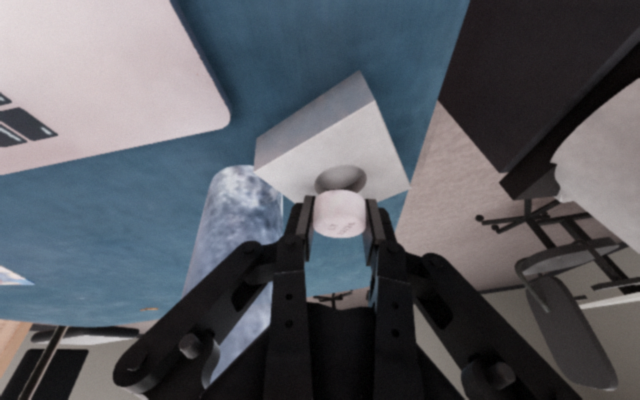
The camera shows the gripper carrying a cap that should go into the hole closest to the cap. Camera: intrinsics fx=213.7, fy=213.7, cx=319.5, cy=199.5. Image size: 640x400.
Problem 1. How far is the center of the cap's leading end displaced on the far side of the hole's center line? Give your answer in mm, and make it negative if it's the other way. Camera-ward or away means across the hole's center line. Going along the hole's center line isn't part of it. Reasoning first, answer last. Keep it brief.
Leading end at [339, 203], hole at [340, 184]
Gap along the axis ≈ 13.6 mm
Pushed straight in, it lands at [336, 187]
Its miss has a component of 2.4 px farther from the camera
Scale that way ≈ 0.94 px/mm
Offset = 2.4 / 0.94 = 2.6 mm
So: 2.6
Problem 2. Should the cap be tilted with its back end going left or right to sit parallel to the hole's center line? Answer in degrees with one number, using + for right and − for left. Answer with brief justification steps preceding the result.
Leading end at [339, 203]
10 mm back along its center line: [339, 217]
If it were straight, that would be at [342, 216]
The difference has a component of 3.2 px left
At about 1.63 px/mm, that's 3.2 / 1.63 = 2.0 mm
Its back end leans asin(2.0 / 10) = 12° that way, so its leading end points right
So: 12
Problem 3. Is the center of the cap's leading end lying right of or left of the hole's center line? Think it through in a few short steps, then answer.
Leading end at [339, 203], hole at [340, 184]
Gap along the axis ≈ 13.6 mm
Pushed straight in, it lands at [336, 187]
Its miss has a component of 4.8 px left
Scale that way ≈ 1.49 px/mm
Offset = 4.8 / 1.49 = 3.2 mm
So: Left
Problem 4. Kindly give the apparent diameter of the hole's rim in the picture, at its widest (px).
53 px
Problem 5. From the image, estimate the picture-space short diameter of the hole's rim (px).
34 px
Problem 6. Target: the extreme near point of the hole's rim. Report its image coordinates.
[336, 165]
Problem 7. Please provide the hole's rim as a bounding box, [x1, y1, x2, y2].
[314, 164, 366, 199]
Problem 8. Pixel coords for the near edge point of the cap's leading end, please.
[336, 189]
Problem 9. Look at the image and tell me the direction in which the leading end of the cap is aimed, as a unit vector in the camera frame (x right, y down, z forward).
[0.07, -0.85, 0.52]
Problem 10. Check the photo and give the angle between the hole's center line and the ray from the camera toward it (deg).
50 degrees
